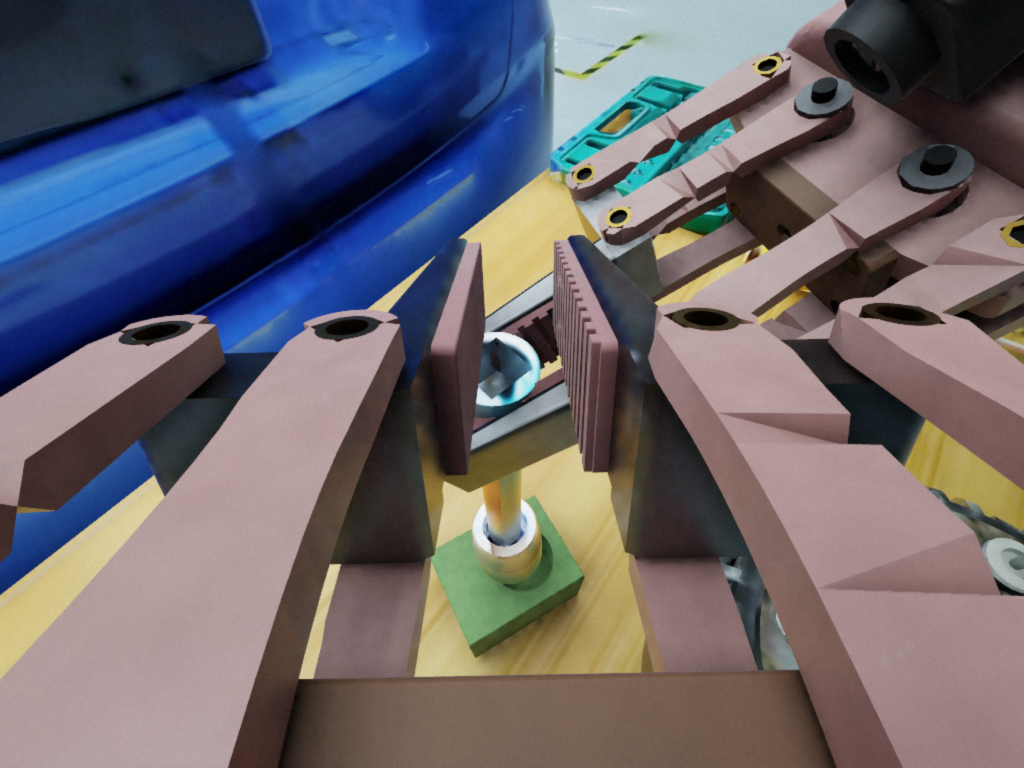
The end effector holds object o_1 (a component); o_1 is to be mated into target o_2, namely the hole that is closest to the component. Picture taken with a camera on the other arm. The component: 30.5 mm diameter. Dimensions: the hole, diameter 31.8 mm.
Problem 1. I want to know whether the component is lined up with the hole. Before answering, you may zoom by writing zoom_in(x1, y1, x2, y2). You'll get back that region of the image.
zoom_in(420, 420, 630, 630)
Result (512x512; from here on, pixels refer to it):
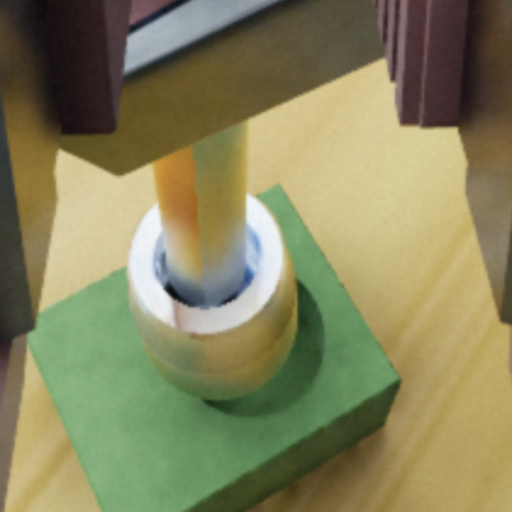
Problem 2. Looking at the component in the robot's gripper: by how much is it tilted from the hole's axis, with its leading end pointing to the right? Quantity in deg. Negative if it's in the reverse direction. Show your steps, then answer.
Leading end at [218, 319]
50 mm back along its center line: [199, 225]
If it were straight, that would be at [212, 222]
The difference has a component of 13.0 px to the left
At about 6.2 px/mm, that's 13.0 / 6.2 = 2.1 mm
Its rear end leans asin(2.1 / 50) = 2° that way, so its leading end points to the right
=> 2
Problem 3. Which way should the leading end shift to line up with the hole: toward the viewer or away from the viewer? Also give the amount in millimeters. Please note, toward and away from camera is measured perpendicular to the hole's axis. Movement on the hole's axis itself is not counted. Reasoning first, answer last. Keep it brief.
Leading end at [218, 319], hole at [248, 335]
Gap along the axis ≈ 16.2 mm
Pushed straight in, it lands at [220, 344]
Its miss has a component of 7.5 px toward the viewer
Scale that way ≈ 4.93 px/mm
Offset = 7.5 / 4.93 = 1.5 mm
=> away, 1.5 mm
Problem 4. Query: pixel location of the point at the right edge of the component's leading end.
[297, 316]
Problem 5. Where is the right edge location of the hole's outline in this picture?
[325, 333]
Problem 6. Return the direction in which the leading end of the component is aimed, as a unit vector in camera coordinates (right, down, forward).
[0.06, 0.58, 0.81]
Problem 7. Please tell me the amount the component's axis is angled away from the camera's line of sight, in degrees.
17 deg
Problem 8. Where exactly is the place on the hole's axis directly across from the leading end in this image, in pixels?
[248, 310]
